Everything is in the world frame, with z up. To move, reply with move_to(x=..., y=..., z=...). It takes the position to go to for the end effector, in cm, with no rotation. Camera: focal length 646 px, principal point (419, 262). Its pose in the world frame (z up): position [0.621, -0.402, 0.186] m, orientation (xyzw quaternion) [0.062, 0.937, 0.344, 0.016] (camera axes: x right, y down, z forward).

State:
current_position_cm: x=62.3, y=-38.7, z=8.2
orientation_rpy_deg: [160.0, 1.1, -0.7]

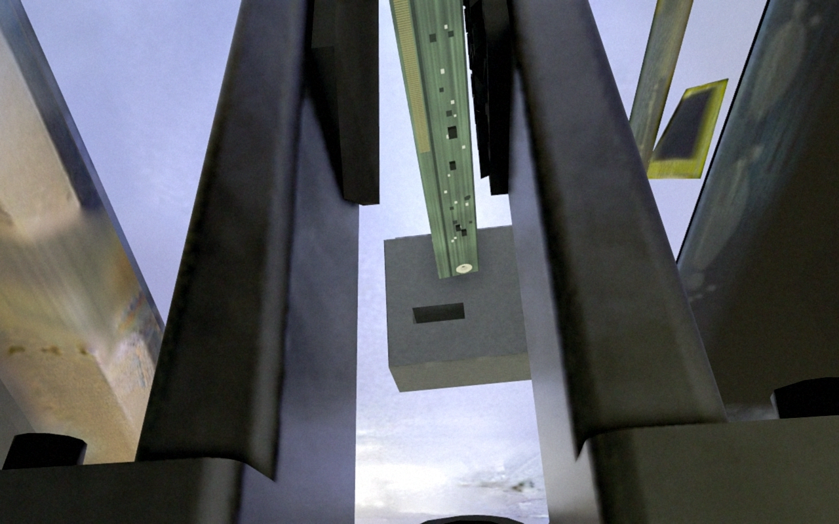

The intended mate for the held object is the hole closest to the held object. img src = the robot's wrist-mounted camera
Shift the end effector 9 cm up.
move_to(x=62.3, y=-38.7, z=17.2)
